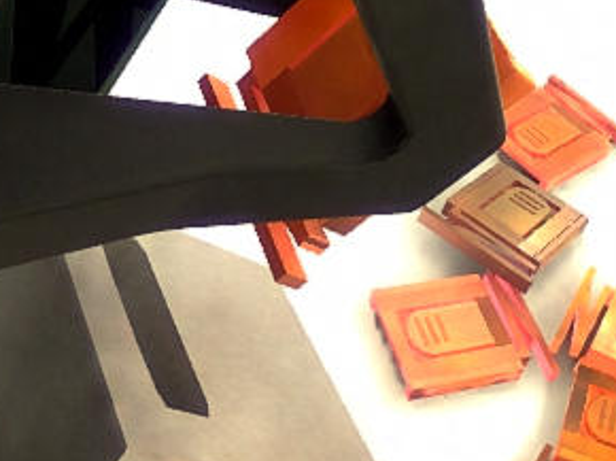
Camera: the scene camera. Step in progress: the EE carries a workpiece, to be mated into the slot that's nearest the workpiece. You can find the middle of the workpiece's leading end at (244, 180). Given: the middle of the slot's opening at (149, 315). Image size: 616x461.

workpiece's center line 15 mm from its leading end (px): (332, 105)
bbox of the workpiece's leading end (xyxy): [196, 81, 296, 290]
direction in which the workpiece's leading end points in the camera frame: [-0.74, 0.54, 0.40]
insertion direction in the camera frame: [-0.62, 0.70, 0.35]
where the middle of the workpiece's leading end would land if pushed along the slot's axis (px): (140, 313)
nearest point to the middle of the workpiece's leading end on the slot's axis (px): (253, 184)
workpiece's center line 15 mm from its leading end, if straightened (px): (318, 86)
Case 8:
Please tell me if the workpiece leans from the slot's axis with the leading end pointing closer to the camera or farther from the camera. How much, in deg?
6° farther
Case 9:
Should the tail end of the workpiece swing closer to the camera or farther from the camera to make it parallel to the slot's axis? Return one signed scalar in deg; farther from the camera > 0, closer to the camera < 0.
6
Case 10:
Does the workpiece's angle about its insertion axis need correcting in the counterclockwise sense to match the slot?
No.
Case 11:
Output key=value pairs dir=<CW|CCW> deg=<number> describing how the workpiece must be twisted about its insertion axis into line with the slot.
dir=CW deg=8
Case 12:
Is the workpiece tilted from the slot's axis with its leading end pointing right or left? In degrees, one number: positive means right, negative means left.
-10
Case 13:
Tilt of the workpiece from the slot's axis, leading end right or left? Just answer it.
left
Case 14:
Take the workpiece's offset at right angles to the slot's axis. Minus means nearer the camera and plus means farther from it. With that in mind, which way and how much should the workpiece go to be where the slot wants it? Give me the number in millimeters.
+1.1 mm
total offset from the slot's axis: 1.6 mm
